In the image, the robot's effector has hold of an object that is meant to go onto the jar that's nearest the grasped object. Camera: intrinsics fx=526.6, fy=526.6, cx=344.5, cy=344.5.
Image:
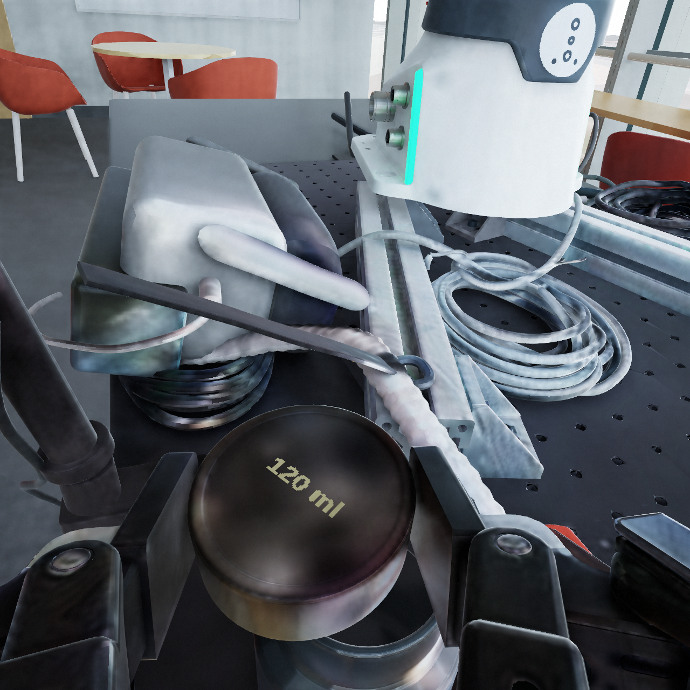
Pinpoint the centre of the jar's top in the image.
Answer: x=366, y=561
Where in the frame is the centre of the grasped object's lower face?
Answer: x=305, y=529
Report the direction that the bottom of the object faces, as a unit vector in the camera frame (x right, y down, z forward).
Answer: [-0.04, 0.78, 0.63]
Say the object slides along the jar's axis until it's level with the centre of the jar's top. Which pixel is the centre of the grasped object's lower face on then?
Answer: x=304, y=573
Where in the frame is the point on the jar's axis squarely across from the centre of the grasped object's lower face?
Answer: x=371, y=517
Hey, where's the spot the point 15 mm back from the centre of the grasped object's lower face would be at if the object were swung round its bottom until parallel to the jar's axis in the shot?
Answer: x=305, y=484
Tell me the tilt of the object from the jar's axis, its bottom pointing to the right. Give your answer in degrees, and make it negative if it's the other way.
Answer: 0
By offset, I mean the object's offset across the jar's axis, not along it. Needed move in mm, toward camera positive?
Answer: -5 mm
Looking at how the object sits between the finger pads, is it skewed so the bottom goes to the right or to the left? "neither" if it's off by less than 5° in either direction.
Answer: neither
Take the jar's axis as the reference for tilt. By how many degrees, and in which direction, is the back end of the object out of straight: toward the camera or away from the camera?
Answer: 6°, toward the camera
